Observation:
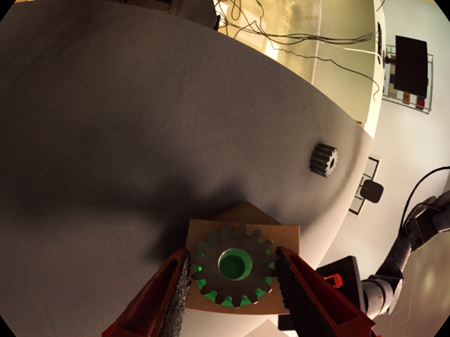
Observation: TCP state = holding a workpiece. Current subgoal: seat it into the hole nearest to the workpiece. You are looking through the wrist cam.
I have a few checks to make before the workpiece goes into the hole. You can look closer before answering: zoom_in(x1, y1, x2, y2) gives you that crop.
zoom_in(180, 217, 300, 337)
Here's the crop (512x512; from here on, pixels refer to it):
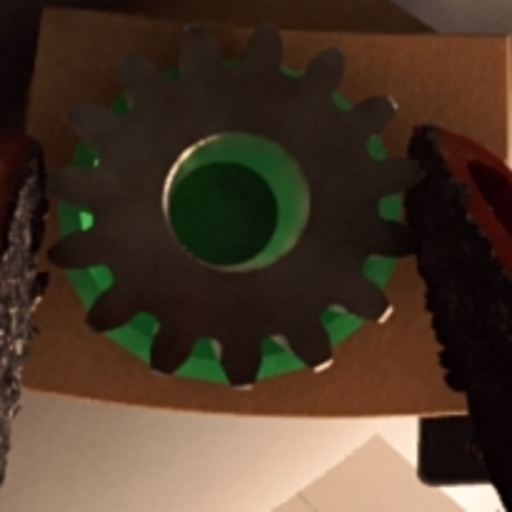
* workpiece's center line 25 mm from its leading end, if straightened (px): [224, 231]
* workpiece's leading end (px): [223, 214]
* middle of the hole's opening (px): [230, 223]

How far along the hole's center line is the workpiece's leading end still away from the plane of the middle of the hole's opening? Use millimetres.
Hard to tell when looking along the axis: roughly 0 to 11 mm. A look from the side would help.

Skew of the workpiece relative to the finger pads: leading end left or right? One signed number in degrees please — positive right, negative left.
0

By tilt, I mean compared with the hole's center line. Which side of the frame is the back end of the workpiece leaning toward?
Right

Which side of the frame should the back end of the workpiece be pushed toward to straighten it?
Left
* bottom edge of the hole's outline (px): [230, 362]
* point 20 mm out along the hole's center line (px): [232, 237]

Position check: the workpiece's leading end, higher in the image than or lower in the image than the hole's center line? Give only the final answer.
higher

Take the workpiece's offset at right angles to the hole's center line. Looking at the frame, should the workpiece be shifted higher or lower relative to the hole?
Lower

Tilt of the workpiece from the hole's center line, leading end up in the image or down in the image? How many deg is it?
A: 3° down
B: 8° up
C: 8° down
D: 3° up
C

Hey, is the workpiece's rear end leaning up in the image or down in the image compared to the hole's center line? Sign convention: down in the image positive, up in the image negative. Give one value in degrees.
-8
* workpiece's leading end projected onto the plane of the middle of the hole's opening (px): [223, 210]
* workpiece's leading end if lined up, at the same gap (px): [231, 227]
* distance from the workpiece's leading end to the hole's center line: 2.3 mm
